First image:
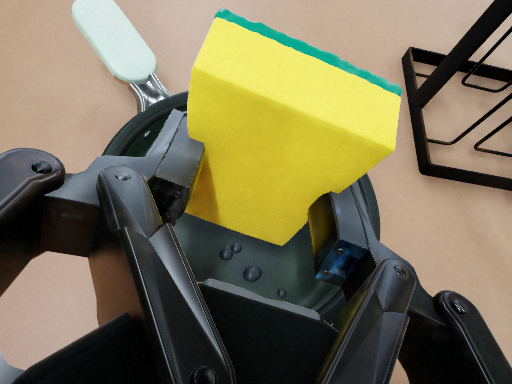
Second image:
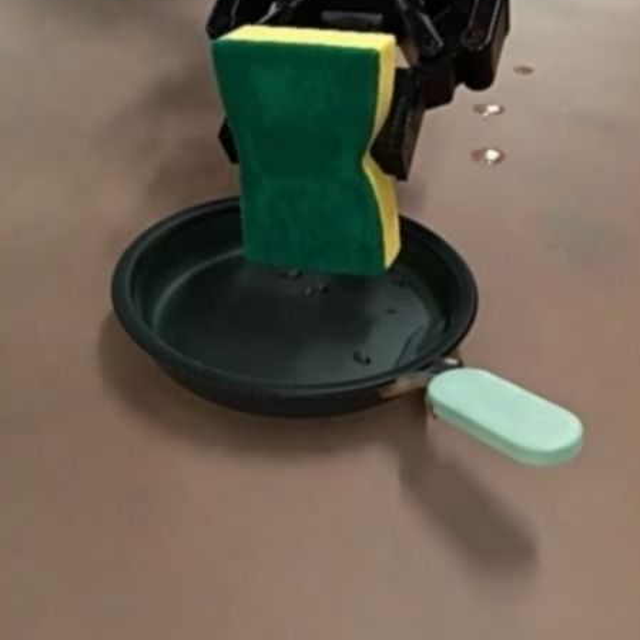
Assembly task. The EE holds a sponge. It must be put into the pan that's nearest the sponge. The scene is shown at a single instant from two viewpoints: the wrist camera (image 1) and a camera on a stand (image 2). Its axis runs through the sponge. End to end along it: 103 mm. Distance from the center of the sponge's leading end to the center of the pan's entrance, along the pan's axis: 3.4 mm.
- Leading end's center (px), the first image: (236, 207)
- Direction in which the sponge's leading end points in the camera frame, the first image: [-0.30, 0.42, 0.85]
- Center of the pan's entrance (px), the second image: (302, 274)
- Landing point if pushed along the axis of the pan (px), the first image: (235, 209)
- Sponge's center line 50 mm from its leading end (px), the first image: (266, 162)
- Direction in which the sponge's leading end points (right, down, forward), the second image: [0.00, 0.83, 0.56]
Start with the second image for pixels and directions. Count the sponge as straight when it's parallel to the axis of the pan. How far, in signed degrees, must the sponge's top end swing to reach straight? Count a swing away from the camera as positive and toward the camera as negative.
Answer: -3°
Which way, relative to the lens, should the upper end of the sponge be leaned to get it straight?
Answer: Toward the lens
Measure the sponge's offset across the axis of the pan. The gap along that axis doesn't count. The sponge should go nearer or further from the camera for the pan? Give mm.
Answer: Nearer, 10 mm.
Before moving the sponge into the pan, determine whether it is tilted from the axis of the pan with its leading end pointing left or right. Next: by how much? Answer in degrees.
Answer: Right, 6°
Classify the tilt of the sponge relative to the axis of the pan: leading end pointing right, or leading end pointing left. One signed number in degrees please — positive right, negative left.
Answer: 6
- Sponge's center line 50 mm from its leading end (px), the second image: (306, 158)
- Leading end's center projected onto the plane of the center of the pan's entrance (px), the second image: (314, 264)
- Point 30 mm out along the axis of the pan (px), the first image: (253, 167)
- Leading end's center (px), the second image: (314, 258)
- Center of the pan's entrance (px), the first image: (243, 194)
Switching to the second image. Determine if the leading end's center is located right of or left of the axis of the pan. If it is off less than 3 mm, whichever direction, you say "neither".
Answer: Right
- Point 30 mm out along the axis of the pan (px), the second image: (304, 218)
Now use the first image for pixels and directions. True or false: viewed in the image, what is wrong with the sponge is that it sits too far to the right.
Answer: False
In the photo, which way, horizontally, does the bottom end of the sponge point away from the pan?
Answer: Left
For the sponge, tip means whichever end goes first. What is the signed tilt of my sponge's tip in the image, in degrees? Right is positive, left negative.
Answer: -7°
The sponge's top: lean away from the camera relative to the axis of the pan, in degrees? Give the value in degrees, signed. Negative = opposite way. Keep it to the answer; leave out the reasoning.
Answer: 0
